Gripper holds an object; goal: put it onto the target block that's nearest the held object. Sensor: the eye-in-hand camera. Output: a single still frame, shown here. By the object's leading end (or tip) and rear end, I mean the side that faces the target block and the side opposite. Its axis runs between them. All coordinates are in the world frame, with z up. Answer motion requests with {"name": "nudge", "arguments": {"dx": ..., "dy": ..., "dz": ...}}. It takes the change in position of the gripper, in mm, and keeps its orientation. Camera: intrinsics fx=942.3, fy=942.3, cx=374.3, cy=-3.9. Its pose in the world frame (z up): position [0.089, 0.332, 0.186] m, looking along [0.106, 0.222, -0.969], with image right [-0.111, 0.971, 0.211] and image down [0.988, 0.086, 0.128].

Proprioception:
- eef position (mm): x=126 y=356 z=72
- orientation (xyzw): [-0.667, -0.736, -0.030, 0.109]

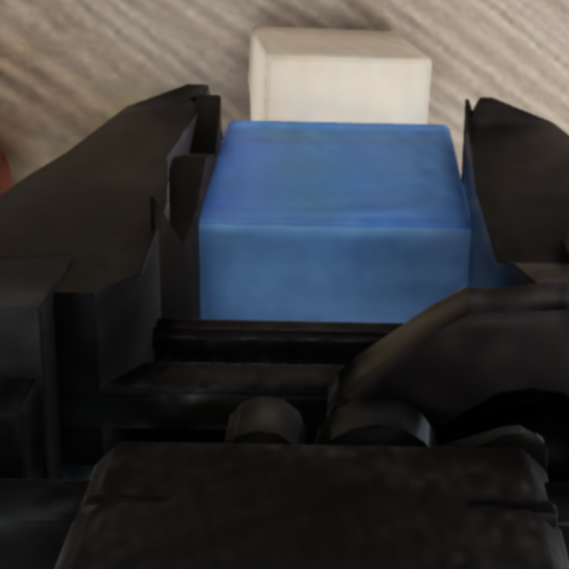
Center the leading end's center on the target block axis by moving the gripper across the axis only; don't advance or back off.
{"name": "nudge", "arguments": {"dx": 0, "dy": 7, "dz": 0}}
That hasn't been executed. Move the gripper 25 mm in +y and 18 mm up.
{"name": "nudge", "arguments": {"dx": 0, "dy": 25, "dz": 18}}
